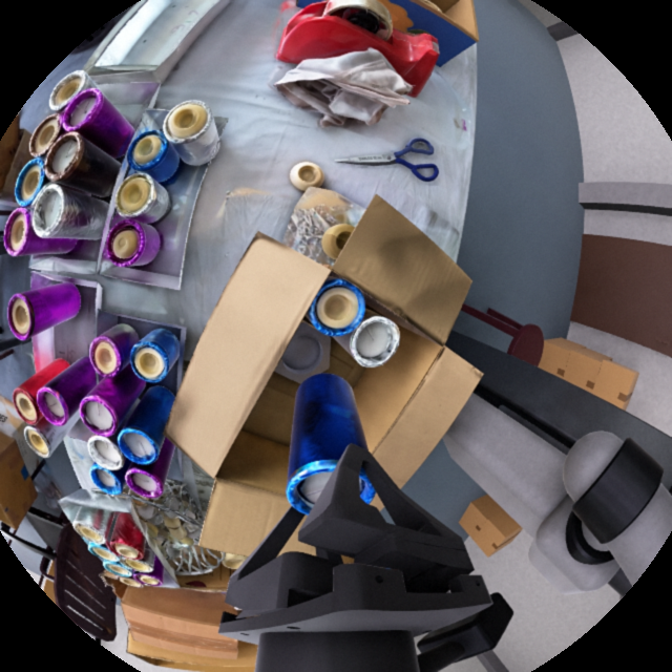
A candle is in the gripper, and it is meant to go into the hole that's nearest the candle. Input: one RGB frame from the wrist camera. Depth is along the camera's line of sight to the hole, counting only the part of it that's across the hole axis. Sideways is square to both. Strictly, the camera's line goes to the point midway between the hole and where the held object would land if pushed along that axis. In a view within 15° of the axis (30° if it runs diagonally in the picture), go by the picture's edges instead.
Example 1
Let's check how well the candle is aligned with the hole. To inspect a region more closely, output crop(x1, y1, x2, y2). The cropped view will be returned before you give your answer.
crop(180, 290, 410, 520)
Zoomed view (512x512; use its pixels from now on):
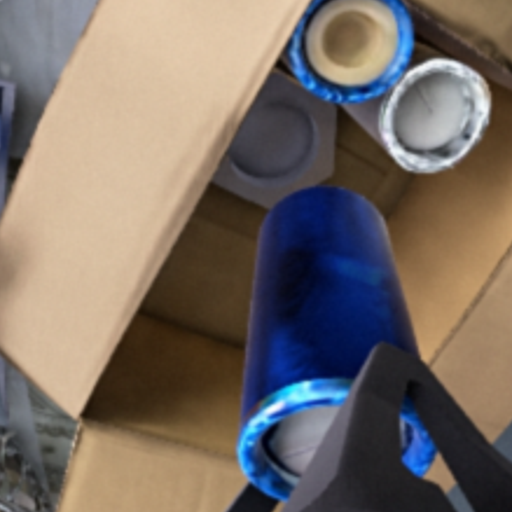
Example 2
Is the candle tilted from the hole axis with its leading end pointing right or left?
right
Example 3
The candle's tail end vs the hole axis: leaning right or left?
left
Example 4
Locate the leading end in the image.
(323, 240)
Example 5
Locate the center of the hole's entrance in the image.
(273, 144)
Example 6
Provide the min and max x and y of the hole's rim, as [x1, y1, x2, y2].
[226, 98, 319, 187]
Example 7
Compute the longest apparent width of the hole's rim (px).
95 px
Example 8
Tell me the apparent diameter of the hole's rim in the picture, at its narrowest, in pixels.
88 px
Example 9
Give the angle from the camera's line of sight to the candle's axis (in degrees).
32°
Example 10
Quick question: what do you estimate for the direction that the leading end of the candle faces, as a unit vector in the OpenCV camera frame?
[-0.07, -0.32, 0.95]
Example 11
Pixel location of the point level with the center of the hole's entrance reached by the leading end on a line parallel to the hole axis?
(273, 148)
